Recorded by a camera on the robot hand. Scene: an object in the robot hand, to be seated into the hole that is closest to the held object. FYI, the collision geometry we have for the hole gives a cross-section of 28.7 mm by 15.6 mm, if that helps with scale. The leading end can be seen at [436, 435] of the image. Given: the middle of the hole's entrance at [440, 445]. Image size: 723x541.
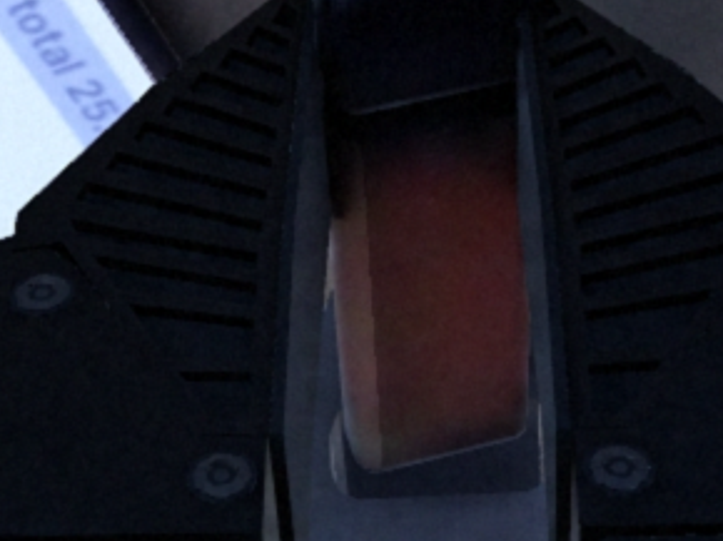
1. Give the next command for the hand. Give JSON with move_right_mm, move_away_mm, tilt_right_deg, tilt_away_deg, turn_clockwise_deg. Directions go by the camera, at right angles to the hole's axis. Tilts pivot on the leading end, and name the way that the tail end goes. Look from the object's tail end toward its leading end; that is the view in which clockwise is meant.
{"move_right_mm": 0.4, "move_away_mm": -0.2, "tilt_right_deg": -1, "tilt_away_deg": -1, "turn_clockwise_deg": 14}
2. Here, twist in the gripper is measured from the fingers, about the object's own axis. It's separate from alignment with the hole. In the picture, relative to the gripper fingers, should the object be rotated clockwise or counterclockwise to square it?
It should be rotated clockwise.
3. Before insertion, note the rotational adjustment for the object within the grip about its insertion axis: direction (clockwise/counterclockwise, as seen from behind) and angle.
Clockwise, 16.0°
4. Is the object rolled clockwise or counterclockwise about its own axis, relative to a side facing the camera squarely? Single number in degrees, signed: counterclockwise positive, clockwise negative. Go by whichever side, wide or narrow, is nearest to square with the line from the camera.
15.5
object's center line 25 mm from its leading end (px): [432, 305]
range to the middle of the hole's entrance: 24.8 cm
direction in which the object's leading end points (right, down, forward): [0.05, 0.75, 0.66]
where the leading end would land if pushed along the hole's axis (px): [437, 444]
